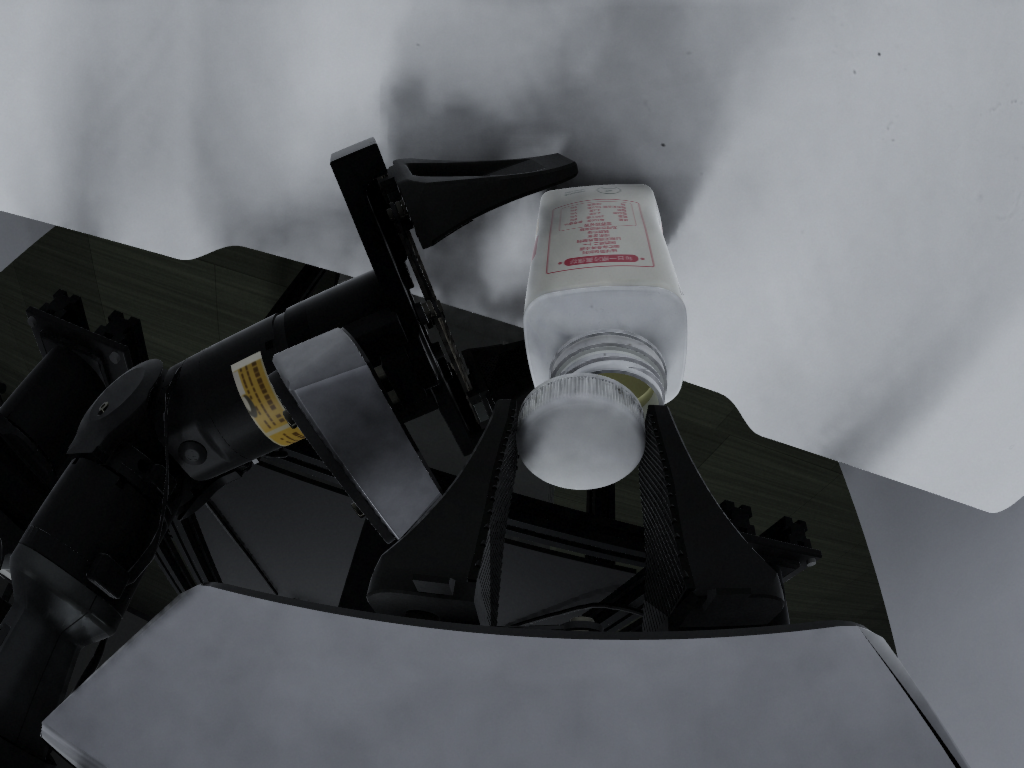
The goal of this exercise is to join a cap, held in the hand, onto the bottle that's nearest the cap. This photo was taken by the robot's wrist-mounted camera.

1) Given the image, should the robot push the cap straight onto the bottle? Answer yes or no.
No. Swing the cap's rear end 6° away from the camera, pivoting on its leading end. Shift the cap 8.9 mm right. Then slide it straight on.
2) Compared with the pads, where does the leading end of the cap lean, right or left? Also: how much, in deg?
0°
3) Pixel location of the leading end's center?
(581, 423)
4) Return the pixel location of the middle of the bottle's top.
(609, 411)
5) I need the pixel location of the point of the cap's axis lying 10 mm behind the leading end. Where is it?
(581, 445)
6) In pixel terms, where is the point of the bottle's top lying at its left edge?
(553, 411)
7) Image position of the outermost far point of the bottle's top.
(608, 446)
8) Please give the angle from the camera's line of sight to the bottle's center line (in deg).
46
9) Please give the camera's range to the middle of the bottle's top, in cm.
16.7 cm
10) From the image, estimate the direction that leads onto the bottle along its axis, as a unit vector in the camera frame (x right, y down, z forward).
[0.11, -0.68, 0.72]
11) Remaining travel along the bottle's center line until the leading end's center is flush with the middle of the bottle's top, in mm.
5.5 mm
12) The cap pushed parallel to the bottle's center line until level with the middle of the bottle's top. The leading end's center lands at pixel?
(581, 411)
